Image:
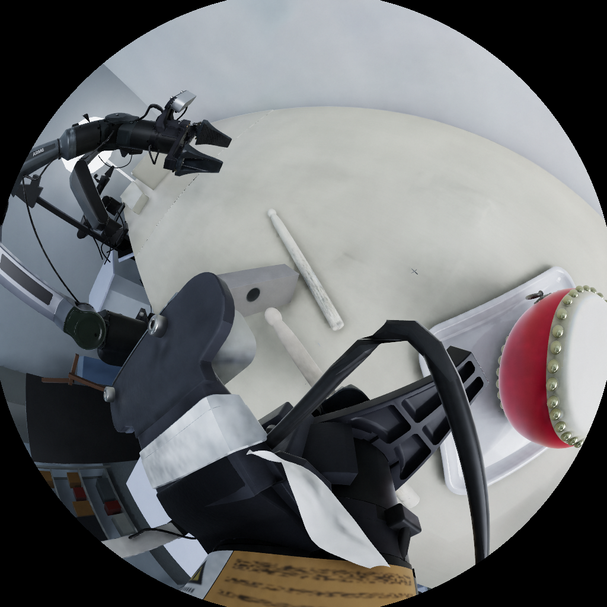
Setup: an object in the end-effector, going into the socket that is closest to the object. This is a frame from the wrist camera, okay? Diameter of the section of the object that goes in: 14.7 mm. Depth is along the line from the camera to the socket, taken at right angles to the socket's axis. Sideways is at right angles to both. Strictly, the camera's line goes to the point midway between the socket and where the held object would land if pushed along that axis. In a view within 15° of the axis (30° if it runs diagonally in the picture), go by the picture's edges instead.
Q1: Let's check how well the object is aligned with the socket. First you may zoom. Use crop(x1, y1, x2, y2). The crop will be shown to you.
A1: crop(220, 270, 320, 370)
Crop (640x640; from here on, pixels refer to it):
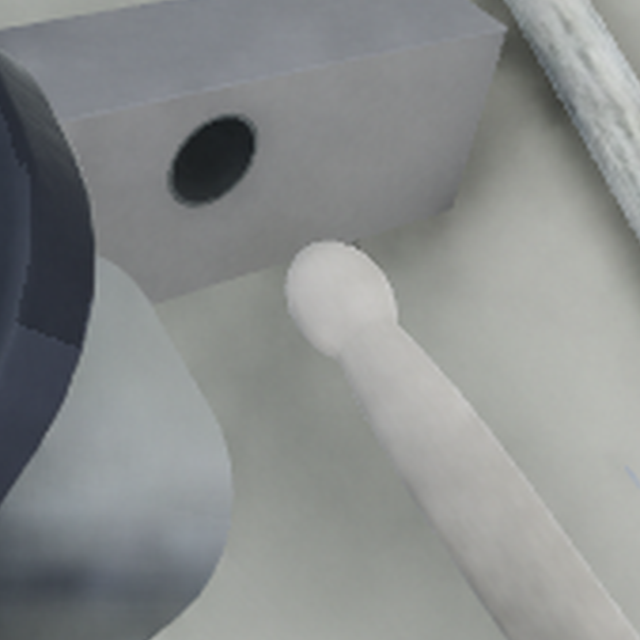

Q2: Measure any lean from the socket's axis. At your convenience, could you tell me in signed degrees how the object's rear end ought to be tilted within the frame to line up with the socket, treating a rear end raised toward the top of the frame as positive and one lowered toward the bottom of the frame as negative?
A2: +11.8°

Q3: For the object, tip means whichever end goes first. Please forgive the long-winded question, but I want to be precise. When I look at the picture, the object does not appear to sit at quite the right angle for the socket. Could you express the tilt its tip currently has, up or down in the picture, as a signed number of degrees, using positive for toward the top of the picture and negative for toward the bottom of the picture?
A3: +11.8°

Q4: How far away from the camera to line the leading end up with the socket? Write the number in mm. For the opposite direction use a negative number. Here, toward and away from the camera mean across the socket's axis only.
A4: -0.5
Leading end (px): (307, 251)
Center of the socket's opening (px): (213, 160)
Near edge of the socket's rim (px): (190, 138)
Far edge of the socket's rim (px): (236, 182)
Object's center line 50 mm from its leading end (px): (493, 526)
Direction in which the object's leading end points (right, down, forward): [-0.56, -0.73, 0.40]
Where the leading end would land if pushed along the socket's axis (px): (214, 163)
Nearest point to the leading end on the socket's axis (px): (307, 249)
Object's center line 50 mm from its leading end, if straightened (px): (541, 466)
